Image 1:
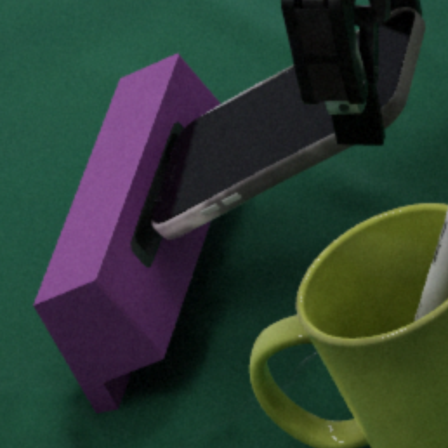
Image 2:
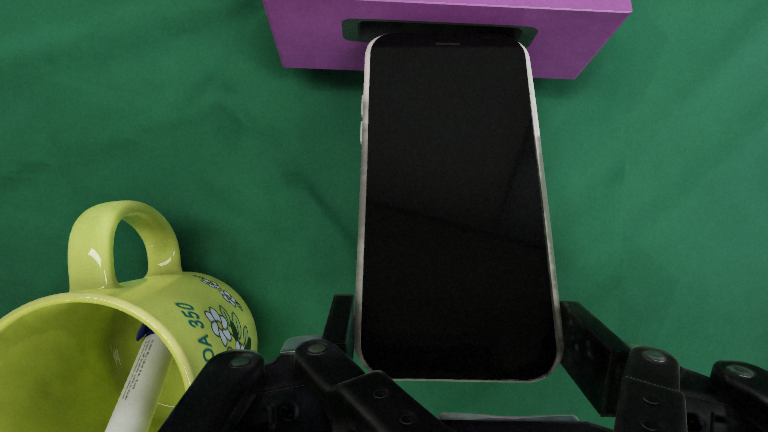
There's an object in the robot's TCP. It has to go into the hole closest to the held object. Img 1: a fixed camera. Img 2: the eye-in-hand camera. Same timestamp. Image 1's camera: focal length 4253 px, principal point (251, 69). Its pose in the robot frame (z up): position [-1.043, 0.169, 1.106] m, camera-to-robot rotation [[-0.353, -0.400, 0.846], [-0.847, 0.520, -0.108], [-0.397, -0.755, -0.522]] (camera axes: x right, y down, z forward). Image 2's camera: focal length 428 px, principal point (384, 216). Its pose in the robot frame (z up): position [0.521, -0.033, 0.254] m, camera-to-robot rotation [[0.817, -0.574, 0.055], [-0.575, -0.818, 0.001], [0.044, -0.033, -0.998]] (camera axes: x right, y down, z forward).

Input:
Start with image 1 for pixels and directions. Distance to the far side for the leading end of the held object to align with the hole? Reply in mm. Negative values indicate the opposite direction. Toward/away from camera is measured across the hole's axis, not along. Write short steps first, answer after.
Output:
Image 1: leading end at (169, 186), hole at (163, 194)
Image 2: leading end at (445, 39), hole at (438, 34)
Let g be the gap along the axis, d the offset away from image 1's camera, and s the offset downward in image 1
s ≈ -2.0 mm
In image 1 it looks 3.8 mm out along the axis: 0.83 g + 0.55 d = 3.8
In image 2 it looks 3.1 mm across the axis (right is positive): 0.75 d - 0.66 s = 3.1
Solving: g = 3.0 mm, d = 2.4 mm
Answer: -2.4

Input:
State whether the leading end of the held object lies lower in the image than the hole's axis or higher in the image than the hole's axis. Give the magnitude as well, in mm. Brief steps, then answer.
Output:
Leading end at (169, 186), hole at (163, 194)
Gap along the axis ≈ 3.0 mm
Pushed straight in, it lands at (164, 189)
Its miss has a component of 4.5 px toward the top of the picture
Scale that way ≈ 2.17 px/mm
Offset = 4.5 / 2.17 = 2.1 mm
Answer: higher, 2.1 mm

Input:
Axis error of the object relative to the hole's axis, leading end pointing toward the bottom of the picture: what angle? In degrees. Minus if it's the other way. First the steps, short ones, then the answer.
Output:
Leading end at (169, 186)
50 mm back along its center line: (248, 145)
If it were straight, that would be at (254, 151)
The difference has a component of 7.4 px toward the top of the picture
At about 2.21 px/mm, that's 7.4 / 2.21 = 3.3 mm
Its tail end leans asin(3.3 / 50) = 4° that way, so its leading end points toward the bottom of the picture
Answer: 4

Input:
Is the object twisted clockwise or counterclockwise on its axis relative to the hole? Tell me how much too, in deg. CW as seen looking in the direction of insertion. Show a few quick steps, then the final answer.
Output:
Across its leading end, its midline runs from (160, 179) to (177, 194)
Matched to the hole, that would run from (161, 178) to (177, 195)
So it's rolled about 2° counterclockwise
Answer: counterclockwise, 2°

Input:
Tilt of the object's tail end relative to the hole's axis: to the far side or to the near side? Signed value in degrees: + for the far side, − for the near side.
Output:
-3
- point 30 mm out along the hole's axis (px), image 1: (214, 173)
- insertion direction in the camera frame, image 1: [-0.78, 0.34, 0.52]
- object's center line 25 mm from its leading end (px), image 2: (446, 84)
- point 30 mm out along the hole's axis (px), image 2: (439, 91)
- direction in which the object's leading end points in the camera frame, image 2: [0.02, -0.94, 0.33]
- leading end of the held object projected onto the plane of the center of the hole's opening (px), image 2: (445, 34)

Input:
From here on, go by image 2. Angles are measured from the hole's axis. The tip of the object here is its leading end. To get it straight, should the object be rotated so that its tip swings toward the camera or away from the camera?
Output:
Toward the camera
